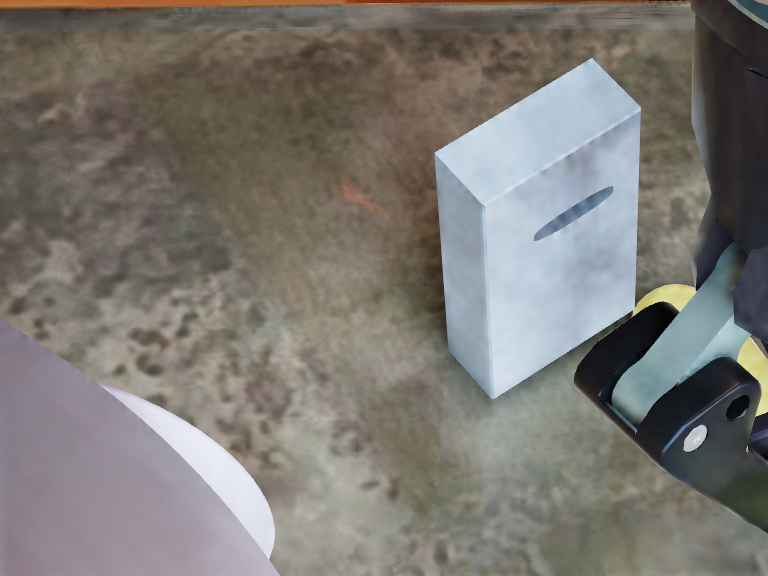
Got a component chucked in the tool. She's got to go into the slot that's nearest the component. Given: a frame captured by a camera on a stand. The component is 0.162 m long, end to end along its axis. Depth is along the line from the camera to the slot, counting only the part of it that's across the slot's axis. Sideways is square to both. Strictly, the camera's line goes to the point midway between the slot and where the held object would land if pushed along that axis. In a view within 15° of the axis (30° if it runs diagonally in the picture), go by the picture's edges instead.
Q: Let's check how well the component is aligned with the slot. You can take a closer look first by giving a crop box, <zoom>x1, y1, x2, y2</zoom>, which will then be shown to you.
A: <zoom>408, 130, 768, 490</zoom>
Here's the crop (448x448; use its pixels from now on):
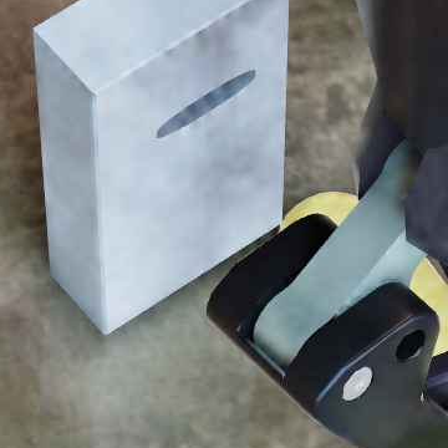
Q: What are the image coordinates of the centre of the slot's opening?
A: [206, 103]
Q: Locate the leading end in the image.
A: [300, 204]
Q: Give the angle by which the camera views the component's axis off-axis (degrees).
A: 62°
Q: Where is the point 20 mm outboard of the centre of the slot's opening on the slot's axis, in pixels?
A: [273, 174]
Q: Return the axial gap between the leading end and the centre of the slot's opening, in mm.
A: 26.0 mm
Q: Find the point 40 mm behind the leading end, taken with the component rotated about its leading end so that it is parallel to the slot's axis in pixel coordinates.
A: [441, 352]
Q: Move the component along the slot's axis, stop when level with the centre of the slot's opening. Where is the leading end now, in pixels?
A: [213, 112]
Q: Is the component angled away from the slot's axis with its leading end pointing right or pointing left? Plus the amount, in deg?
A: 0°
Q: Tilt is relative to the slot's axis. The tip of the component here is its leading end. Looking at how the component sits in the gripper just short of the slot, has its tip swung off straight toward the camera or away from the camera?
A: Its tip has swung 3° away from the camera.
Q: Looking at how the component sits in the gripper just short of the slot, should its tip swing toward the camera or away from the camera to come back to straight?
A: Its tip should swing 3° toward the camera.
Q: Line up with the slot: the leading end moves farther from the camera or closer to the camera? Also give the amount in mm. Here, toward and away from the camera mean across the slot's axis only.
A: Closer, 4.6 mm
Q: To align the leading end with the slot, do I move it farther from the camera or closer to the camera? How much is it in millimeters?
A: Closer, 4.6 mm
